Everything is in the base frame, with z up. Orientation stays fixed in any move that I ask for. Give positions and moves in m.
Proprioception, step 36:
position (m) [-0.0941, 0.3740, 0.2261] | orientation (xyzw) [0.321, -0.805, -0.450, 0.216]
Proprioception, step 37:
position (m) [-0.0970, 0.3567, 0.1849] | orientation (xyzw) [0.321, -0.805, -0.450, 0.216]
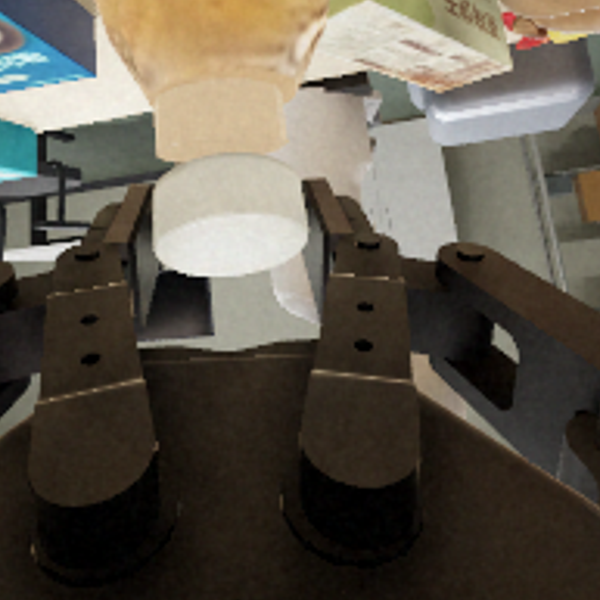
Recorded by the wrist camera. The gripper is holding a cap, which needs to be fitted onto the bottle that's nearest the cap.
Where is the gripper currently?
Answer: [-0.0970, 0.3567, 0.1849]
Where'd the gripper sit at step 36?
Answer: [-0.0941, 0.3740, 0.2261]
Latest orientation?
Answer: [0.321, -0.805, -0.450, 0.216]
